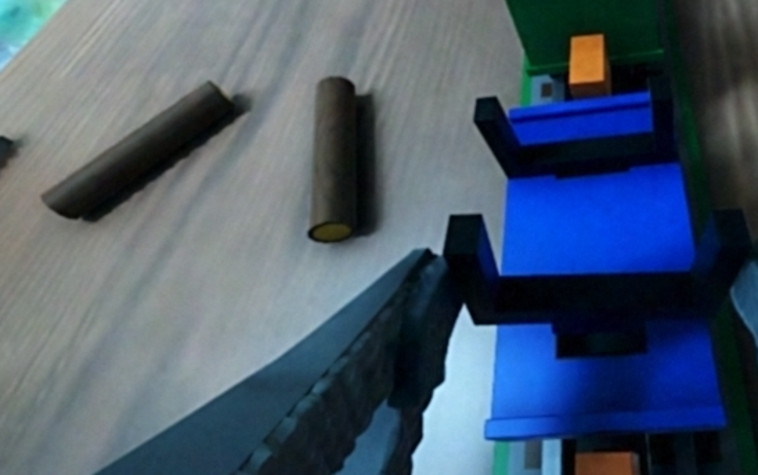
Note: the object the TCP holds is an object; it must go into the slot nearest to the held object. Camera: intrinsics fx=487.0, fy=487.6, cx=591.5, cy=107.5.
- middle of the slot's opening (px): (599, 332)
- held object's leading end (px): (594, 319)
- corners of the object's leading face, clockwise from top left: (554, 305), (632, 302), (635, 334), (554, 336)
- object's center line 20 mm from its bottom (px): (596, 284)
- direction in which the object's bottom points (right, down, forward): [-0.01, 0.69, 0.73]
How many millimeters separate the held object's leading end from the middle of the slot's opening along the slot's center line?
Hard to tell when looking along the axis: roughly 8 to 23 mm. A side view would help.
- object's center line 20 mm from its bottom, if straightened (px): (580, 296)
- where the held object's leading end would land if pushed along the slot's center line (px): (601, 330)
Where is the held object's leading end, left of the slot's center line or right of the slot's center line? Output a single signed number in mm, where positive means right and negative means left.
0.3
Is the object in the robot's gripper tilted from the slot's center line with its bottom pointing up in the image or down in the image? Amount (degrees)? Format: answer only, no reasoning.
7 deg down
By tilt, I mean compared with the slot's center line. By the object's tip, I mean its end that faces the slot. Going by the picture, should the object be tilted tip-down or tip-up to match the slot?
tip-up
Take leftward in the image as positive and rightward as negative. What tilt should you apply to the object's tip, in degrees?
-9°
